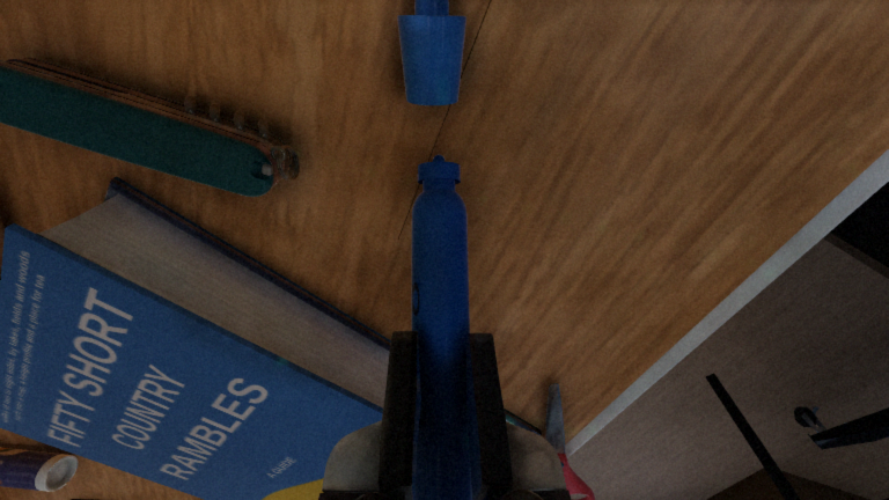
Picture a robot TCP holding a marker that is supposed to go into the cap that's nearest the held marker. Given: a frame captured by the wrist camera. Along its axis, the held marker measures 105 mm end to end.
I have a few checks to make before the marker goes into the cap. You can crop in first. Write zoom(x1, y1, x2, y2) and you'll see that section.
zoom(330, 80, 580, 330)
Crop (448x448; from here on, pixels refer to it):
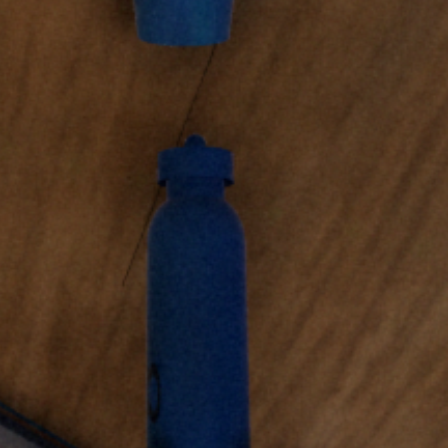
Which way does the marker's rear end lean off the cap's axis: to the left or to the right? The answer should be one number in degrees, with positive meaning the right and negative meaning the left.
1
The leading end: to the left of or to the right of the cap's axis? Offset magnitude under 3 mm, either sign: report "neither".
neither
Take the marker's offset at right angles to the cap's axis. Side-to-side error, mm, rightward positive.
1.9 mm
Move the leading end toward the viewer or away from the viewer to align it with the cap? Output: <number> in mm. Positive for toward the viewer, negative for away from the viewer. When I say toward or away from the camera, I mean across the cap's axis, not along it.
-6.7
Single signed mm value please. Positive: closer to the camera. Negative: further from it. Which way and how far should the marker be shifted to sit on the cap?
-6.7
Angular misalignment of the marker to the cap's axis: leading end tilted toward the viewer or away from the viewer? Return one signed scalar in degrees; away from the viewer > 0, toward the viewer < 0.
32
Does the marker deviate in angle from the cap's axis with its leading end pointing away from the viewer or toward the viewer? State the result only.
away
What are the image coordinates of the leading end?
(195, 134)
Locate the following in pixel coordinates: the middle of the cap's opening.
(183, 37)
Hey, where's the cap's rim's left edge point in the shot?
(141, 37)
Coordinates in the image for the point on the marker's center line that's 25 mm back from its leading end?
(196, 282)
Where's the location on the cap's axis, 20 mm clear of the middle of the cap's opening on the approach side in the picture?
(184, 154)
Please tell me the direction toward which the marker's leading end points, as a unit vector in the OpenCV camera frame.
[-0.01, -1.00, -0.01]
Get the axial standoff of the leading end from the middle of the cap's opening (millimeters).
14.1
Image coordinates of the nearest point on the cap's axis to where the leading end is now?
(184, 122)
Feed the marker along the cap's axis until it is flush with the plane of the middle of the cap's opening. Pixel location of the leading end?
(195, 45)
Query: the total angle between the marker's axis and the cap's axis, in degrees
32
